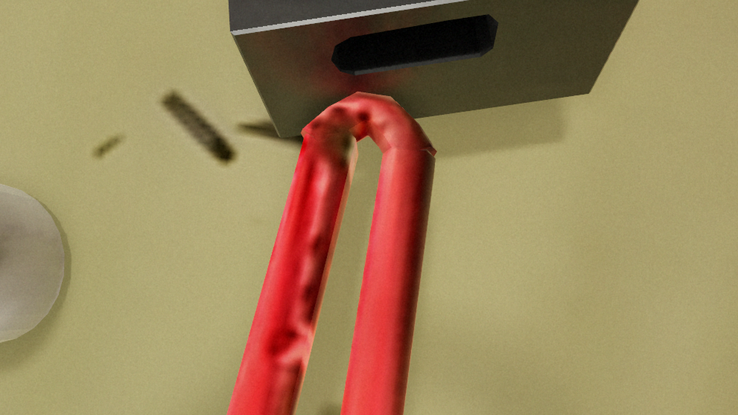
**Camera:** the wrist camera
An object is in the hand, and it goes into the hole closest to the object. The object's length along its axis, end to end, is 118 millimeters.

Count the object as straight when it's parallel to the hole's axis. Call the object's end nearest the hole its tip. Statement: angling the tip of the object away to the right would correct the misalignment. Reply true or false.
false
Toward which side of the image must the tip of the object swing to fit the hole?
Left
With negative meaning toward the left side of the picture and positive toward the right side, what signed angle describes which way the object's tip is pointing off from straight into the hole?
+17.1°
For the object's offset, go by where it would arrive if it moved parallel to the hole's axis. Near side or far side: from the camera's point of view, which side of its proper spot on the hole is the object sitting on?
Far side
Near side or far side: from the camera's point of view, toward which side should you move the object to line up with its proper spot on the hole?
Near side
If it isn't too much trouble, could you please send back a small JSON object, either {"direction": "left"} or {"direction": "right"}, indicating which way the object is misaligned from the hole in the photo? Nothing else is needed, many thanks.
{"direction": "left"}
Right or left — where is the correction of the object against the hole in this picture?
Right
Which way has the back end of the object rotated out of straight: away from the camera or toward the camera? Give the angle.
Toward the camera, 4.3°
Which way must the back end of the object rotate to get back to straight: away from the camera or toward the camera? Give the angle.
Away from the camera, 4.3°
